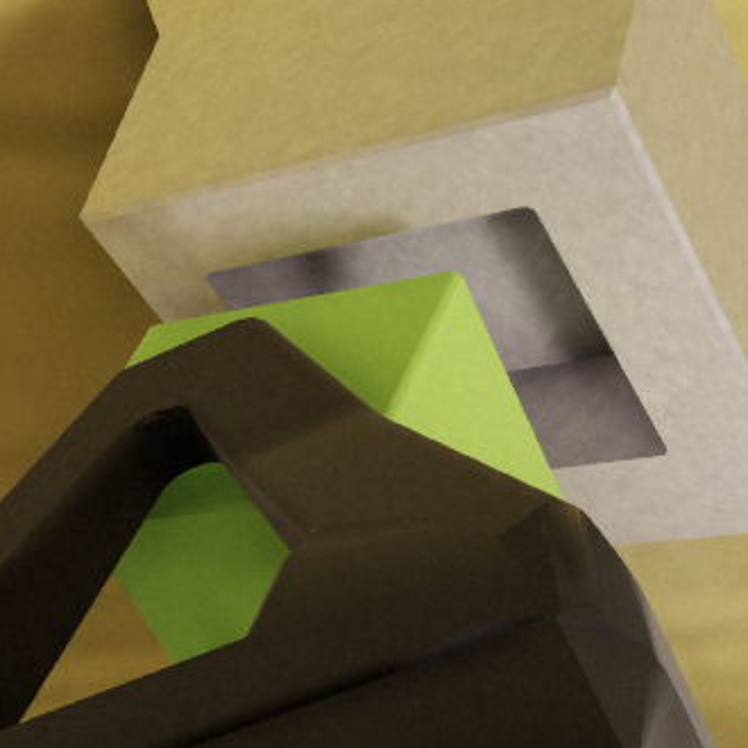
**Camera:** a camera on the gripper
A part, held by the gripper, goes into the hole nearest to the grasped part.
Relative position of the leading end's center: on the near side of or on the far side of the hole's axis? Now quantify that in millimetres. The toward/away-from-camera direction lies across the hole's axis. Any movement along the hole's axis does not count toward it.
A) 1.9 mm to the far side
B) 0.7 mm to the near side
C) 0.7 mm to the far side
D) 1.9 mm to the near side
B
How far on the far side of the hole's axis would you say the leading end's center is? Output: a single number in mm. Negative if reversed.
-0.7
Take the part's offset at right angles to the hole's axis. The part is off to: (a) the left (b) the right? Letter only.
a
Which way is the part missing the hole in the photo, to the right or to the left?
It's missing it to the left.
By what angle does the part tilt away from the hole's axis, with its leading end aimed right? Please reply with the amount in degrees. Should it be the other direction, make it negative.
6
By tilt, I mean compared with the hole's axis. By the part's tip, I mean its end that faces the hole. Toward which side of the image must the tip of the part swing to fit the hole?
Left
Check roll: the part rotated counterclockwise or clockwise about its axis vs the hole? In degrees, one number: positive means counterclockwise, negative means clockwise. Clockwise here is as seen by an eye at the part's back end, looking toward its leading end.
0
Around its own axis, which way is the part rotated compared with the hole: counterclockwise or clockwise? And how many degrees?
0 degrees
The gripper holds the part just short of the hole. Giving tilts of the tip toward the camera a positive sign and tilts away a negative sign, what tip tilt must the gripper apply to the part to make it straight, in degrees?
+8°
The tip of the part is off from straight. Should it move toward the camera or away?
toward
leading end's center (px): (368, 436)
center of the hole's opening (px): (439, 365)
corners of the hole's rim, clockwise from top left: (202, 274), (532, 204), (670, 454), (367, 491)
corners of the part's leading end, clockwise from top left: (147, 324), (460, 267), (588, 548), (295, 572)
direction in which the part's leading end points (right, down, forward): [0.34, -0.70, 0.63]
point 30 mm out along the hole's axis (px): (365, 631)
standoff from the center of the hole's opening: 10.7 mm
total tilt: 10 degrees
